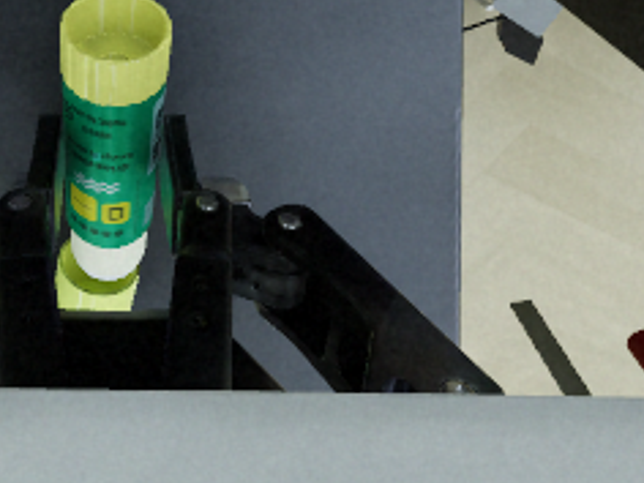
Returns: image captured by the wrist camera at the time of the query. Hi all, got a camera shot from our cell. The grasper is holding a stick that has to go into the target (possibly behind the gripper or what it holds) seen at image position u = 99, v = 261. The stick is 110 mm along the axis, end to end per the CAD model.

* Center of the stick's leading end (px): (107, 248)
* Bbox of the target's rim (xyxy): [63, 232, 134, 292]
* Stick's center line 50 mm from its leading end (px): (110, 163)
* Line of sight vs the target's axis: 42 degrees
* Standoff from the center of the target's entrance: 9 mm
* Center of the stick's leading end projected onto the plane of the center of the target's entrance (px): (104, 265)
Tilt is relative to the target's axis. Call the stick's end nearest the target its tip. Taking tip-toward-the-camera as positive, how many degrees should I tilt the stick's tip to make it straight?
13 degrees
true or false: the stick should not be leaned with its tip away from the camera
true
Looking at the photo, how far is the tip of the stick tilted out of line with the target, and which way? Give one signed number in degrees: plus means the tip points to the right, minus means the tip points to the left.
5°
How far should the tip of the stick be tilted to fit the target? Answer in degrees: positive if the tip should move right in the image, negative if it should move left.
-5°
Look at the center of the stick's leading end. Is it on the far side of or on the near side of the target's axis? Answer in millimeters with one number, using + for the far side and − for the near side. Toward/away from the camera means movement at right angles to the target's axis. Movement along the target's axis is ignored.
-1
